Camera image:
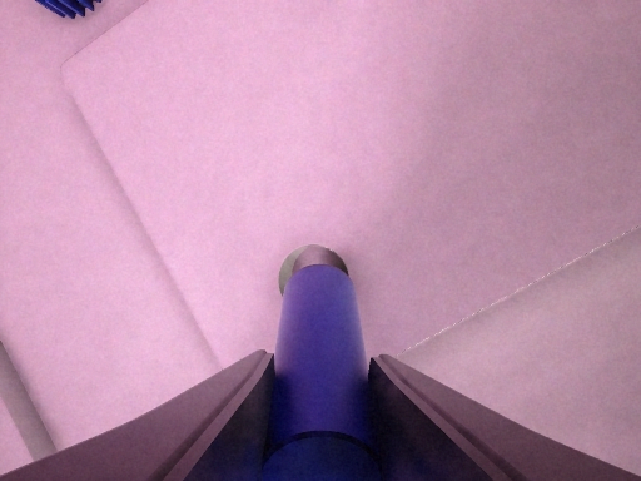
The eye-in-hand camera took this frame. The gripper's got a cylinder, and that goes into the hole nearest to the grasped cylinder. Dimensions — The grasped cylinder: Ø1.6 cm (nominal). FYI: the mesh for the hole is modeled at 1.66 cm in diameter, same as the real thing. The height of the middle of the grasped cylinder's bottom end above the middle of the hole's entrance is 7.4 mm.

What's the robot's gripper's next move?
Swing the cylinder's rear end 10° to the left and 20° toward the top of the picture, pivoting on its leading end. Shift the cylinder 2.8 mm to the left and 2.5 mm toward the top of the picture. Then guide it straight in.
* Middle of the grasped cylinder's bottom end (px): (319, 295)
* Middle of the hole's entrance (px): (313, 280)
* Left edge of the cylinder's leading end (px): (283, 297)
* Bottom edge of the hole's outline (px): (313, 316)
